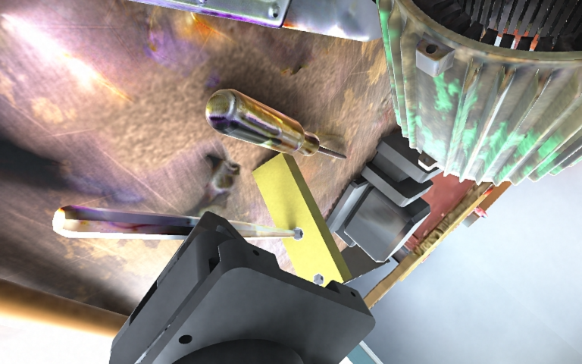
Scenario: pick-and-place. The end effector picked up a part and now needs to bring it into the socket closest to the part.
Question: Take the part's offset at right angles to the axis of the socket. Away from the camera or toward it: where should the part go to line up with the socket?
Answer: Toward it
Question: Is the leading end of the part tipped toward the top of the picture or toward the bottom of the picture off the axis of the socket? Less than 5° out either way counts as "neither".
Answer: neither
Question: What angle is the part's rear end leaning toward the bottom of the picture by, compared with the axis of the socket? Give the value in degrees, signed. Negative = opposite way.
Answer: -4
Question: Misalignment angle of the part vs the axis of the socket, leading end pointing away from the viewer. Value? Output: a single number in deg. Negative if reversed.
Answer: -6
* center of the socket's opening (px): (297, 233)
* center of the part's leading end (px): (292, 233)
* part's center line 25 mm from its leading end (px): (274, 232)
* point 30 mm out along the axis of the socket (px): (280, 235)
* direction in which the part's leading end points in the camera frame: [0.53, 0.16, 0.84]
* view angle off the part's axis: 32°
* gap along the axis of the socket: 0.6 mm
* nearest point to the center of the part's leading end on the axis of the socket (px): (297, 234)
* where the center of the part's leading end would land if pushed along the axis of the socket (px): (292, 233)
